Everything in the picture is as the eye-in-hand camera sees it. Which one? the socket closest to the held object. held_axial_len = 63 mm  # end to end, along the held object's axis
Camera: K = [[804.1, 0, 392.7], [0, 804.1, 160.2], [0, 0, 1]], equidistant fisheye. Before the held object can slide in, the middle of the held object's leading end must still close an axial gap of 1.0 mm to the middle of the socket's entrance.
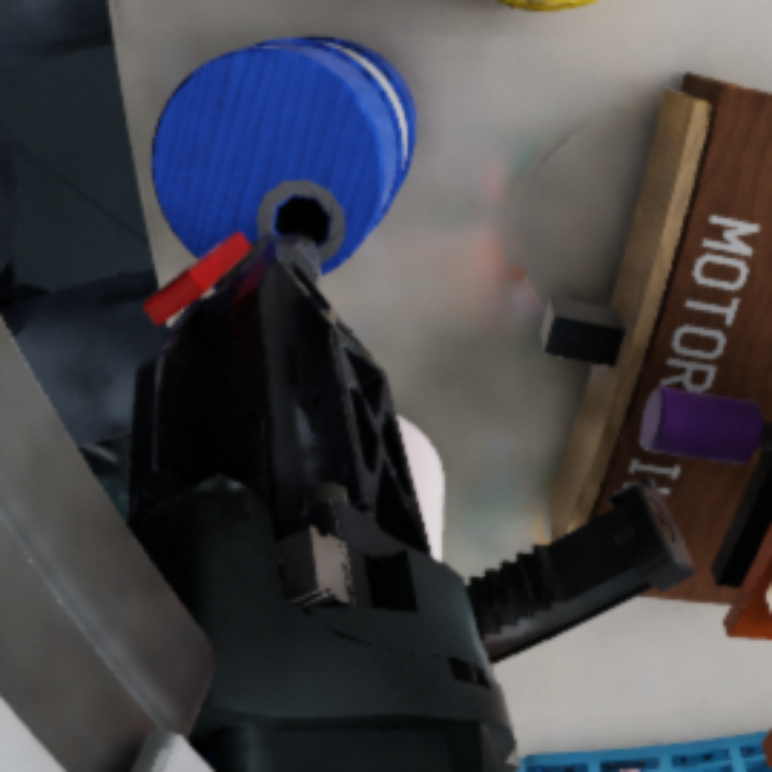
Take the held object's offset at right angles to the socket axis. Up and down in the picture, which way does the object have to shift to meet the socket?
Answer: Up
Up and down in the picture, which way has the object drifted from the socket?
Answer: Down
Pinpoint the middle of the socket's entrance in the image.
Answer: (300, 224)
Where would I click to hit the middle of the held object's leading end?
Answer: (299, 253)
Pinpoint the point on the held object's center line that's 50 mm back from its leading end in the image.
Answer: (235, 325)
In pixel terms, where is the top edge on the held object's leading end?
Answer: (298, 232)
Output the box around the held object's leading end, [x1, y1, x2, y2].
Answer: [279, 232, 319, 273]
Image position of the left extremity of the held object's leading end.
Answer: (279, 252)
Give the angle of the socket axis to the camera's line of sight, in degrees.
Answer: 20°
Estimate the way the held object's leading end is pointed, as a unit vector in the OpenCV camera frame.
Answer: [0.13, -0.17, 0.98]
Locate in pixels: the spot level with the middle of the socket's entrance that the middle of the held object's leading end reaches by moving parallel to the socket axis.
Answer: (300, 252)
